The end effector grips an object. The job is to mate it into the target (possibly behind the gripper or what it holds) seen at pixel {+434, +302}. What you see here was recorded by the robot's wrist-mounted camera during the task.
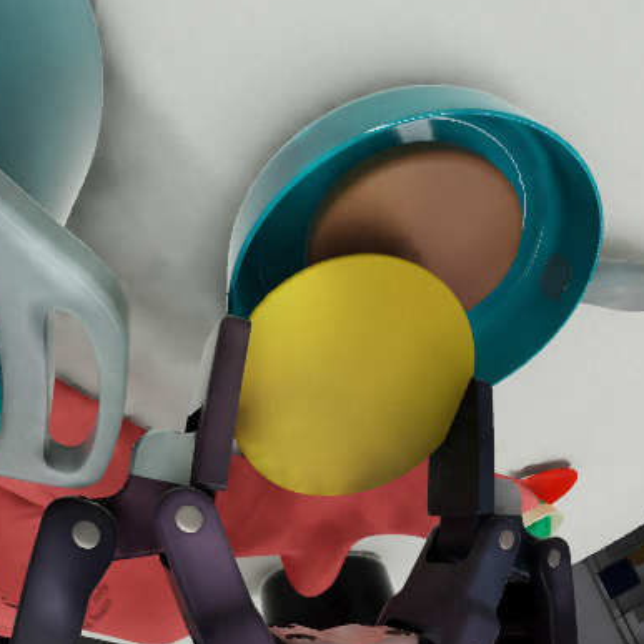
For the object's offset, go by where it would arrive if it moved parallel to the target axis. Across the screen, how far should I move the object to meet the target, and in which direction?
27.0 mm to the right
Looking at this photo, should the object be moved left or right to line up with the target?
It should be moved right.
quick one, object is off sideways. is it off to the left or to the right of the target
to the left
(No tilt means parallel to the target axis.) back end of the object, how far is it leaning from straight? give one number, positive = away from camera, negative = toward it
-23°
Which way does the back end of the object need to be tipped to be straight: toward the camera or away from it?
The back end needs to be tipped away from the camera.
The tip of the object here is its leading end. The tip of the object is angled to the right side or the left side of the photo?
It is angled to the left side.
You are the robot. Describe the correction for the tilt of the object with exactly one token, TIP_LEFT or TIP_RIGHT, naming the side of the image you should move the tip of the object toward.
TIP_RIGHT
